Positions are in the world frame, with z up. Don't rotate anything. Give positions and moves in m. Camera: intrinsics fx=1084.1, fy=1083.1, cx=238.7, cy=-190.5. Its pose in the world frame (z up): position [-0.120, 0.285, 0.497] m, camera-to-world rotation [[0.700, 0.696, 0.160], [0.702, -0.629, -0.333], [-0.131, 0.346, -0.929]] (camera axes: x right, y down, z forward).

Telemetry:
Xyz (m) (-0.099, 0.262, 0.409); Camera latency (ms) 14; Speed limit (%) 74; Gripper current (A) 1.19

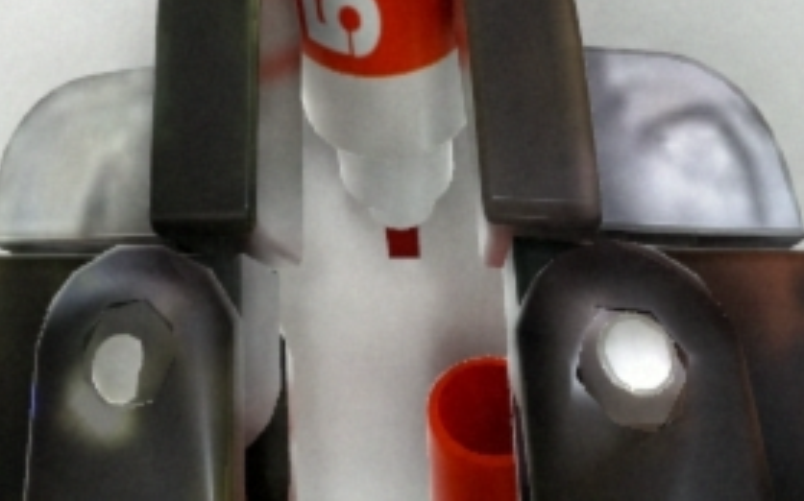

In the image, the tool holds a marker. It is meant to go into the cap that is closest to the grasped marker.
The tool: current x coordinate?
-0.099 m
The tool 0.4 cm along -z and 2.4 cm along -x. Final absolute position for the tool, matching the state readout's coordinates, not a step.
(-0.123, 0.262, 0.405)
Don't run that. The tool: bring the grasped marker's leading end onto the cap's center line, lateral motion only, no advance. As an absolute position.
(-0.095, 0.268, 0.406)
